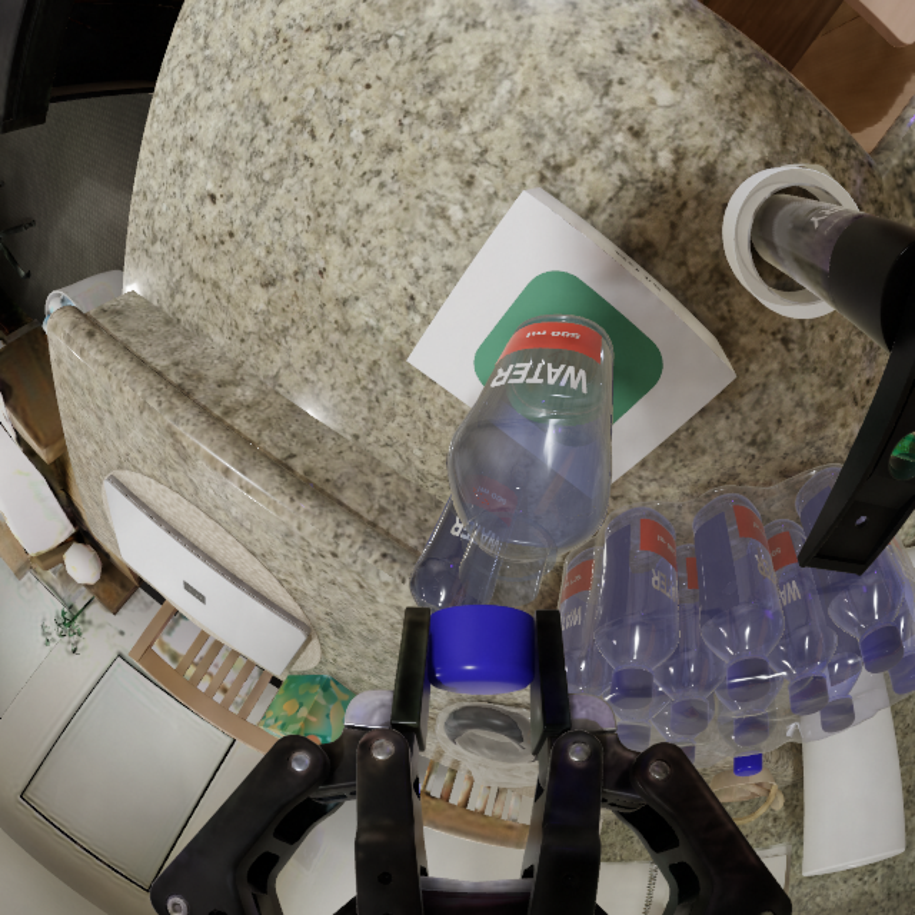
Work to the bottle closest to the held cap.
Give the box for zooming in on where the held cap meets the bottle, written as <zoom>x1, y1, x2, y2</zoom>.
<zoom>330, 520, 570, 760</zoom>
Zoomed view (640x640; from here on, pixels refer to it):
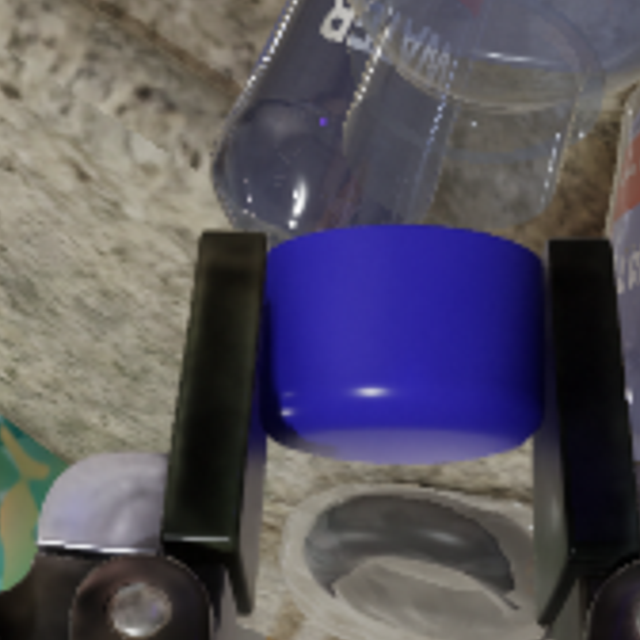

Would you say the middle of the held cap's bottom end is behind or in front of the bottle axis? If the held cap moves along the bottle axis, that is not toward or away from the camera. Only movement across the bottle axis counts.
Behind

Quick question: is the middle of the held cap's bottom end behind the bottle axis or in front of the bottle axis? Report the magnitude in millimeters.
Behind, 4.1 mm

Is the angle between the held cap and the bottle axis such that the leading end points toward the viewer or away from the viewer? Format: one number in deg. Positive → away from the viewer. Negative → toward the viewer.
-13.1

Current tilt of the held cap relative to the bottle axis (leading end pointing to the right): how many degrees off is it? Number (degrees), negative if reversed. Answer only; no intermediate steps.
-16.5

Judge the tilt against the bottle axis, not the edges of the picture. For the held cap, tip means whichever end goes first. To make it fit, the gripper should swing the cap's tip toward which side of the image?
Right

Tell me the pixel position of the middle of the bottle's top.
(445, 165)

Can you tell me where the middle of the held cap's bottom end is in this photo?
(401, 270)

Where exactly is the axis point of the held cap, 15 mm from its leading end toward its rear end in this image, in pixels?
(399, 402)

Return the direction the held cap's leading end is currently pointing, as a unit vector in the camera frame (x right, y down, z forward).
[0.04, -0.78, 0.62]

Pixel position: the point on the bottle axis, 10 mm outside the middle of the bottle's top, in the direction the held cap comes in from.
(422, 234)

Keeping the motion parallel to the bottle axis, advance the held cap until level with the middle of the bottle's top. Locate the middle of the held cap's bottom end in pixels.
(431, 183)

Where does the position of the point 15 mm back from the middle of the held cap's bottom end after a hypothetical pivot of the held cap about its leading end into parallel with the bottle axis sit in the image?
(362, 385)
